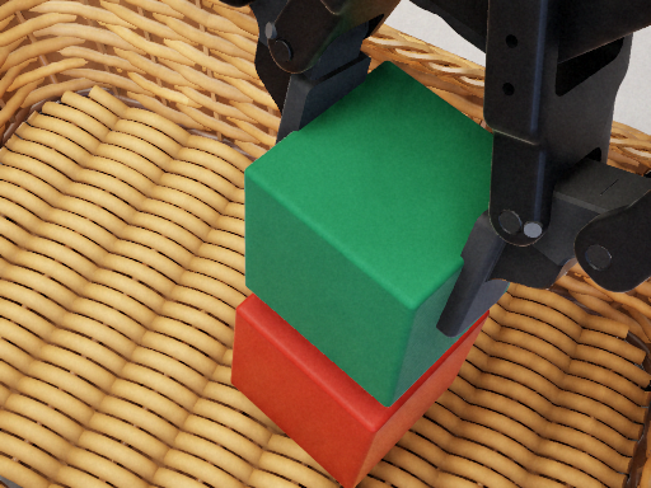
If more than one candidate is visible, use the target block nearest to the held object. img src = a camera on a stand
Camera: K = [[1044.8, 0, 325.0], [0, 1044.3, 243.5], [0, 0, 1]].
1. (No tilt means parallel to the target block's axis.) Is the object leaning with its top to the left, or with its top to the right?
Top to the left

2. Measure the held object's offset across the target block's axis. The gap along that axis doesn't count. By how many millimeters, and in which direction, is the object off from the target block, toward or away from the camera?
2 mm away from the camera

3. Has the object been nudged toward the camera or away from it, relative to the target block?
Away from it

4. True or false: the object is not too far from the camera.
False

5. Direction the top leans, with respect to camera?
Away from the camera.

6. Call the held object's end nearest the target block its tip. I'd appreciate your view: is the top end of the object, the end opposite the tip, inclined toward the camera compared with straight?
No

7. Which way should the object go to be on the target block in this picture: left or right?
left
